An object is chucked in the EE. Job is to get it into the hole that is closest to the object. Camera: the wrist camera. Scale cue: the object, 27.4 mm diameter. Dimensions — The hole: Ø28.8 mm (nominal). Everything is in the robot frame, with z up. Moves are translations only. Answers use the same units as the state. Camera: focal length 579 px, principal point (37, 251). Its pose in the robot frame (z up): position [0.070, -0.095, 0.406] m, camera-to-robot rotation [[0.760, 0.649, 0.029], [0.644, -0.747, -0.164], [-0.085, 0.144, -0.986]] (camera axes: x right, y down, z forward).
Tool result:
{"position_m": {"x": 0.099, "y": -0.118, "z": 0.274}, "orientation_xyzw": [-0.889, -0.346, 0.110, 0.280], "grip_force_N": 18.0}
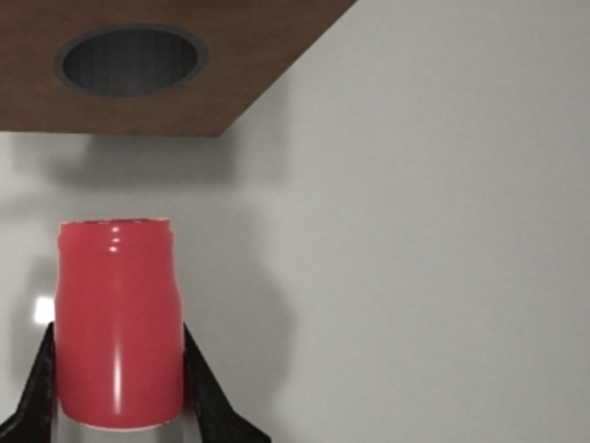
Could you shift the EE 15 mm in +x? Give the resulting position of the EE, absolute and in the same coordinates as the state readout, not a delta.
{"x": 0.114, "y": -0.118, "z": 0.274}

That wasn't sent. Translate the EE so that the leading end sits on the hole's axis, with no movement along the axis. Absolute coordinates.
{"x": 0.101, "y": -0.115, "z": 0.277}
